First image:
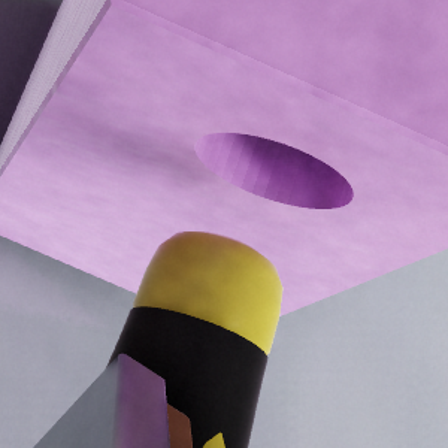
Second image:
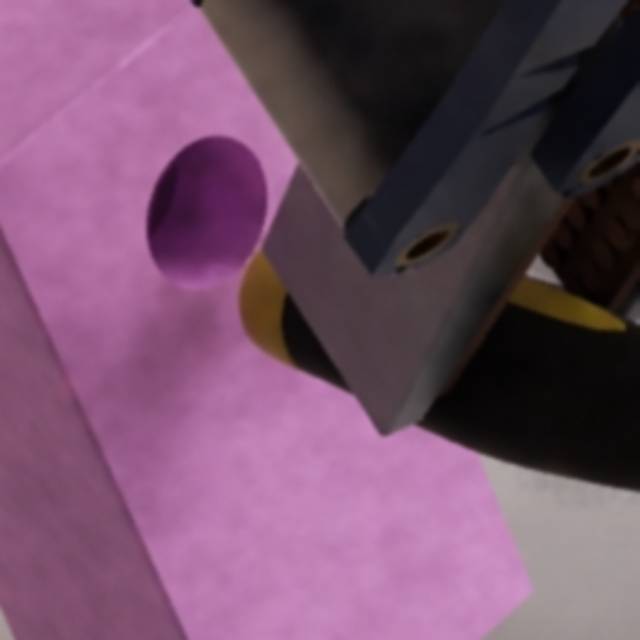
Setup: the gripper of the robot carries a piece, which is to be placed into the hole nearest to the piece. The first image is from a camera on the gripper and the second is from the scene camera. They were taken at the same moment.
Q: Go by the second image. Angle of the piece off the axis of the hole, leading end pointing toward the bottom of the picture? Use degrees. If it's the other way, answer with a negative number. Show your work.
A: Leading end at [271, 287]
30 mm back along its center line: [483, 359]
If it were straight, that would be at [481, 361]
The difference has a component of 3.2 px toward the top of the picture
At about 10.75 px/mm, that's 3.2 / 10.75 = 0.3 mm
Its rear end leans asin(0.3 / 30) = 1° that way, so its leading end points toward the bottom of the picture
Answer: 1

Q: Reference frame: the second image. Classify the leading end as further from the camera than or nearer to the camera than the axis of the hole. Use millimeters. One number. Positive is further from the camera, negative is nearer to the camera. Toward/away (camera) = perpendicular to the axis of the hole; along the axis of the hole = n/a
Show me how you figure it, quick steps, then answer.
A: The second image: leading end at [271, 287], hole at [207, 212]
The first image: leading end at [227, 244], hole at [272, 172]
Let g be the gap along the axis, d the offset away from the second image's camera, and s the offset downward in the second image
s ≈ 4.8 mm
In the second image it looks 8.3 mm out along the axis: 0.68 g + 0.74 d - 0.01 s = 8.3
In the first image it looks 8.0 mm out along the axis: 0.94 g + 0.32 d + 0.14 s = 8.0
Solving: g = 5.8 mm, d = 6.0 mm
Answer: 6.0
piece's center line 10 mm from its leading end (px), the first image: [195, 343]
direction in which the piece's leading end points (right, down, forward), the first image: [0.33, -0.85, 0.41]
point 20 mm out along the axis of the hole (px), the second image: [342, 259]
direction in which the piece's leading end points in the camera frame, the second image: [-0.60, -0.18, 0.78]
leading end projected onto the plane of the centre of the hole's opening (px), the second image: [232, 273]
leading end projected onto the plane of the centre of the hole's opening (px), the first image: [245, 190]

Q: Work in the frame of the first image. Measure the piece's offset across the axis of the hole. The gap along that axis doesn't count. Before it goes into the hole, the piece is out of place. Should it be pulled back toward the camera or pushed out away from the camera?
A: Pulled back
